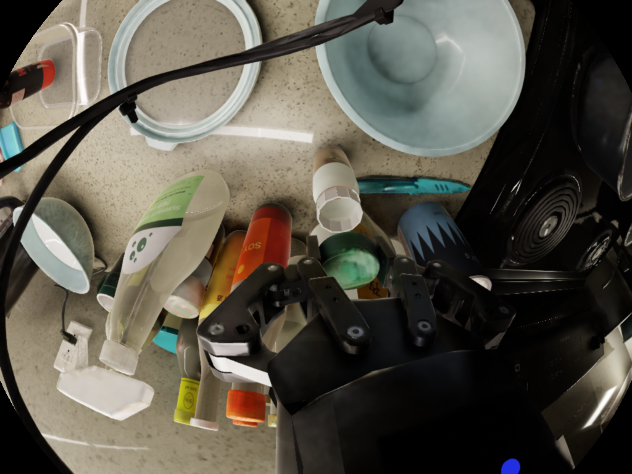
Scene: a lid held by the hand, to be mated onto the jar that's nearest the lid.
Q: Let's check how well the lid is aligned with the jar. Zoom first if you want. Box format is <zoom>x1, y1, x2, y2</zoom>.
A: <zoom>290, 170, 410, 290</zoom>
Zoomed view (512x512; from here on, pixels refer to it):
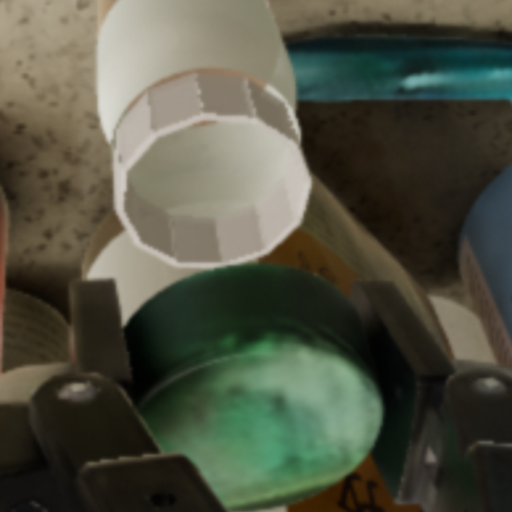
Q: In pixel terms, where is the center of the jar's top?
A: [213, 196]
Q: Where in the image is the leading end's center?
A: [239, 357]
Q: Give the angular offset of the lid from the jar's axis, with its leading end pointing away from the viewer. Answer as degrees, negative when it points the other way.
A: -1
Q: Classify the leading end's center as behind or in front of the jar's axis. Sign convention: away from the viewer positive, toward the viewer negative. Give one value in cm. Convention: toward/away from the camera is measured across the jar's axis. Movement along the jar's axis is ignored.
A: 0.69
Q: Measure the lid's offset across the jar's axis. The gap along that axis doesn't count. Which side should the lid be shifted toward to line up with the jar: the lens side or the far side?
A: the lens side
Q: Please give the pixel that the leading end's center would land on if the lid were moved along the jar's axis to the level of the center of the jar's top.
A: [217, 225]
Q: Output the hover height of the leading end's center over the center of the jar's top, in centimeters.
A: 3.42 cm
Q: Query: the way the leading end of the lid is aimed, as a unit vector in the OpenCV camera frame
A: [-0.04, -0.68, 0.73]
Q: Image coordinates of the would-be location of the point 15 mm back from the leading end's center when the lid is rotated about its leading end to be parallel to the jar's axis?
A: [250, 427]
